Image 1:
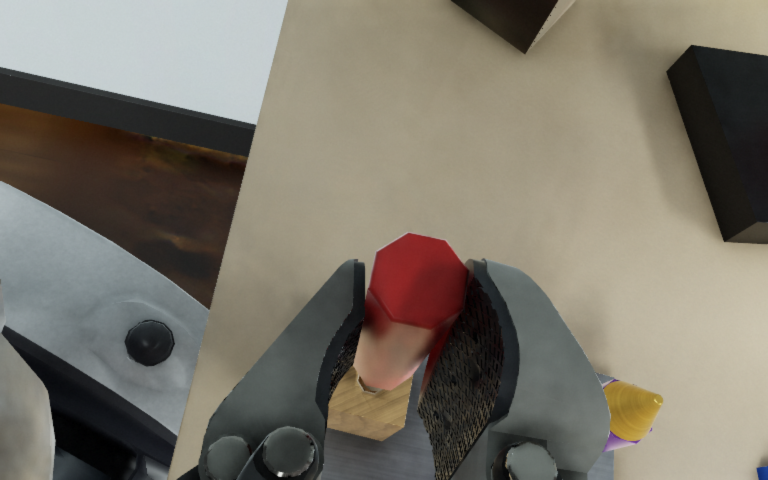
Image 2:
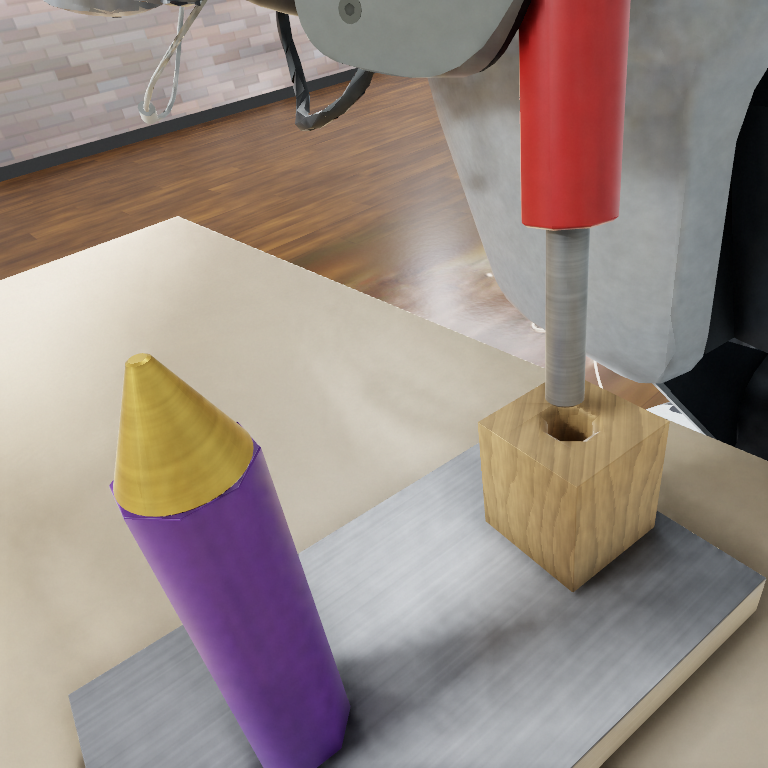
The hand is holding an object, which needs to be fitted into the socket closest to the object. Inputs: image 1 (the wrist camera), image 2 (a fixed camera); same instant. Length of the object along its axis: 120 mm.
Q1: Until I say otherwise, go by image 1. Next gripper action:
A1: Tilt the object's tail end 9° right and 5° up in the image, pivoting on its leading end. Shift the object 0.5 mm right and 1.9 mm up in the image. Then push it straight in.
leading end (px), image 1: [374, 379]
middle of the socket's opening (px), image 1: [373, 377]
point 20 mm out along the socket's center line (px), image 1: [385, 363]
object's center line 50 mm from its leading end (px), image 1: [386, 352]
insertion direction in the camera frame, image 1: [-0.23, 0.44, 0.87]
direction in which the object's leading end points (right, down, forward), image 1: [-0.08, 0.37, 0.93]
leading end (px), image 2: [564, 400]
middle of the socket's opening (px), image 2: [570, 421]
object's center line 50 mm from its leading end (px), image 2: [568, 168]
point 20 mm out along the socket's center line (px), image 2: [572, 347]
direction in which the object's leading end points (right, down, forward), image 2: [0.11, 0.90, 0.42]
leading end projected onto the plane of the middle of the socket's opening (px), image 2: [564, 417]
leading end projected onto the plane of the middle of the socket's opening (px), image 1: [371, 382]
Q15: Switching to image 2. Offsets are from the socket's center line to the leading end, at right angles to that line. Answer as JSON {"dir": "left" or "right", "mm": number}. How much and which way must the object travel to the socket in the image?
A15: {"dir": "right", "mm": 1.4}
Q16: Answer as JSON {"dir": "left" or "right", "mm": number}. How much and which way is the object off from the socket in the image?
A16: {"dir": "left", "mm": 1.4}
